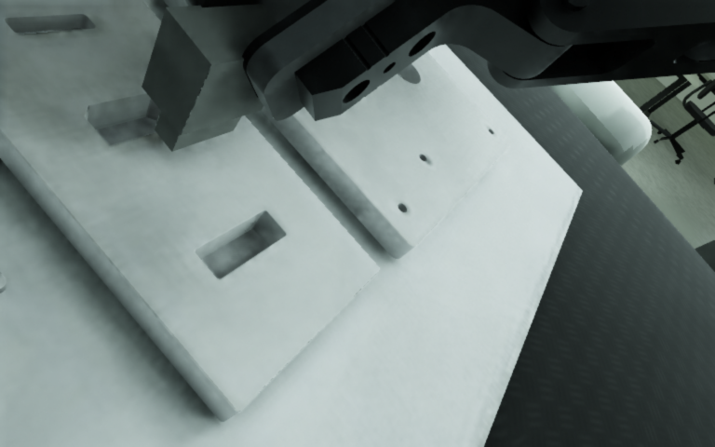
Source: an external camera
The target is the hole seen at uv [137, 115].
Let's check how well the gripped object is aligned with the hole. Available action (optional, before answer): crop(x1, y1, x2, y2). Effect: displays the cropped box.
crop(0, 0, 300, 300)
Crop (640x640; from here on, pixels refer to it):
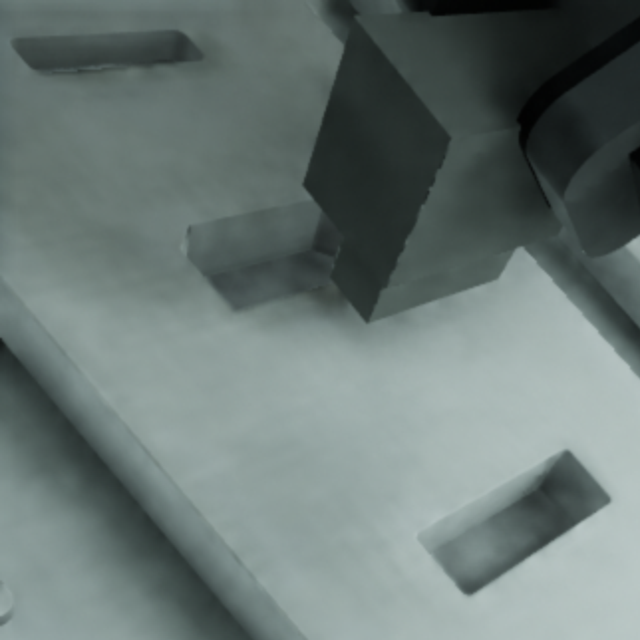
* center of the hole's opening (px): [293, 246]
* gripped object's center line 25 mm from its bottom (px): [503, 80]
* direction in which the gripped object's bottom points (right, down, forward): [-0.56, 0.47, 0.68]
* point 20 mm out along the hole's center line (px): [333, 90]
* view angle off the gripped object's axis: 44°
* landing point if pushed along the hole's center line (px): [396, 314]
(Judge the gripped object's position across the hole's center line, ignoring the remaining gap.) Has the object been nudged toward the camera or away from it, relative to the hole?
Toward it
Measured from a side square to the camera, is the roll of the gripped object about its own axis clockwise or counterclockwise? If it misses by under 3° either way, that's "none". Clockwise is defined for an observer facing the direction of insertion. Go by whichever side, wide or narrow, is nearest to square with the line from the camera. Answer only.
clockwise
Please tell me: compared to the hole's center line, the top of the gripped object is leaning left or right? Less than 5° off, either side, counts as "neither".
neither
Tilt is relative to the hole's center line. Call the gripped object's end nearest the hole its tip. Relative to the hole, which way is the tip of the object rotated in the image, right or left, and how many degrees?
Left, 2 degrees
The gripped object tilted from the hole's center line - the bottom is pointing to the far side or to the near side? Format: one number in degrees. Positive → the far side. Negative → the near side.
+3
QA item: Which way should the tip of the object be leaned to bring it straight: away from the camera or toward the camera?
The tip should be leaned 3° toward the camera.
